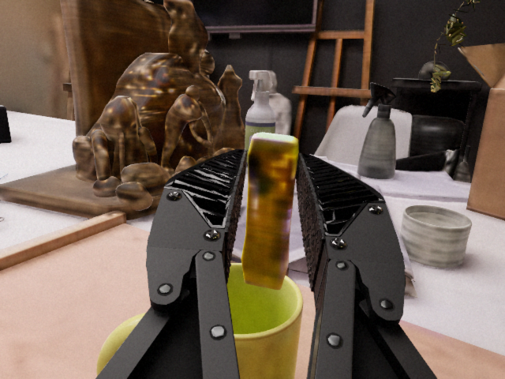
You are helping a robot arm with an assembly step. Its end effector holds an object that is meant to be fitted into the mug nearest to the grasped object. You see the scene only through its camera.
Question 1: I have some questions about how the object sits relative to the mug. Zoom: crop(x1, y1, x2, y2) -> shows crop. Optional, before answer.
crop(150, 69, 460, 379)
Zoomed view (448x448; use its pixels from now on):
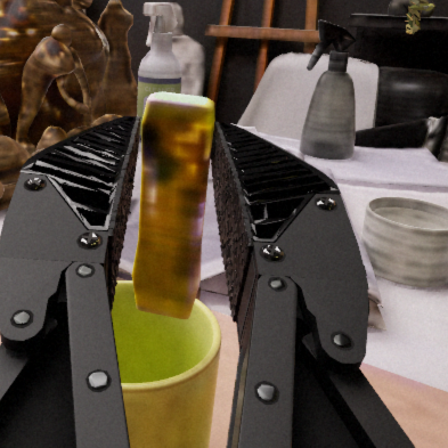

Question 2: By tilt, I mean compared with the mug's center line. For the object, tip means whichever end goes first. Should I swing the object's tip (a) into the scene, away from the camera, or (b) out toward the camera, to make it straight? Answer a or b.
b

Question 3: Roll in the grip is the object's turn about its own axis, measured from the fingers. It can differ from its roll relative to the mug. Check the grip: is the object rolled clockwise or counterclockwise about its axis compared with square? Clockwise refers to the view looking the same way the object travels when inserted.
clockwise

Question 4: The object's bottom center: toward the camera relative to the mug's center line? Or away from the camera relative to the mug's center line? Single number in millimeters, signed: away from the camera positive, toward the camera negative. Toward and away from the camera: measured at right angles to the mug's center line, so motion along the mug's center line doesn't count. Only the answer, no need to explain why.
-8.7

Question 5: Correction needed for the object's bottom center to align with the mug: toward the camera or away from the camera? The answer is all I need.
away

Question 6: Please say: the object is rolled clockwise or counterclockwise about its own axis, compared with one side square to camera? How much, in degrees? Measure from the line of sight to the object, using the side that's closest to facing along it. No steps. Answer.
clockwise, 9°
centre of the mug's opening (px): (130, 324)
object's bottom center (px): (163, 309)
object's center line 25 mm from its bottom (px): (167, 261)
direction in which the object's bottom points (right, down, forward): [-0.04, 0.86, 0.51]

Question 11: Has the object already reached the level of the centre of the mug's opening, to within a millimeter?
no
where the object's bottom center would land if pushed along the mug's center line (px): (162, 338)
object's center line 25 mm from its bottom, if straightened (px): (166, 254)
